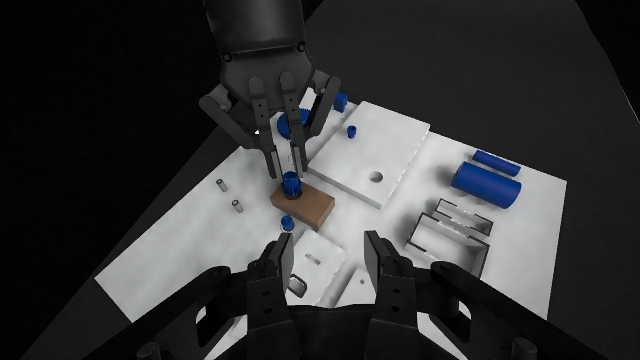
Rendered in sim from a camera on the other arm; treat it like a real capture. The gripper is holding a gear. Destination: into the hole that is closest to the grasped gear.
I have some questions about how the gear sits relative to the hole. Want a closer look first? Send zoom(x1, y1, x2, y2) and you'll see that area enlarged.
zoom(250, 140, 350, 240)
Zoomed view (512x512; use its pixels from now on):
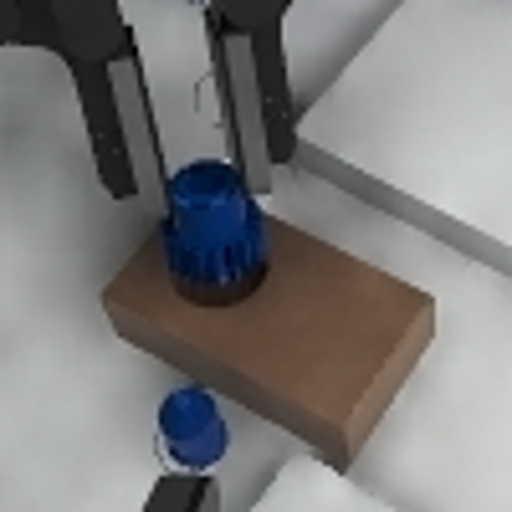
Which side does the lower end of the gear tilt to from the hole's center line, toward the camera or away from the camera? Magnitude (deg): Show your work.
If it were straight, the gear would be seen about 34° from end-on
It's seen about 47° from end-on
Its top leans 47 - 34 = 13° away from the camera, so its lower end points toward the camera
Answer: toward, 13 deg
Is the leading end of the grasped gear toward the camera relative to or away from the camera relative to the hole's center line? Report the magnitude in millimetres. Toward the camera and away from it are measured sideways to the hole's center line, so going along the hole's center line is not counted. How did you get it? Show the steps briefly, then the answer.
Lower end at (215, 251), hole at (218, 263)
Gap along the axis ≈ 5.8 mm
Pushed straight in, it lands at (219, 265)
Its miss has a component of 1.9 px toward the camera
Scale that way ≈ 3.7 px/mm
Offset = 1.9 / 3.7 = 0.5 mm
Answer: toward, 0.5 mm
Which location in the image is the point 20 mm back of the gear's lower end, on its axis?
(204, 183)
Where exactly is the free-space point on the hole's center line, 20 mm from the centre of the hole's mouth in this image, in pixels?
(204, 214)
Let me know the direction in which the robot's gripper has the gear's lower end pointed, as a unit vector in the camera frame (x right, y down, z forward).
[0.04, 0.75, 0.66]
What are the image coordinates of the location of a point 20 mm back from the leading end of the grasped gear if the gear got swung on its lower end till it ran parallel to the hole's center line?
(201, 200)
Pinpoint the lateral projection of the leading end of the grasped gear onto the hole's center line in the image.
(214, 250)
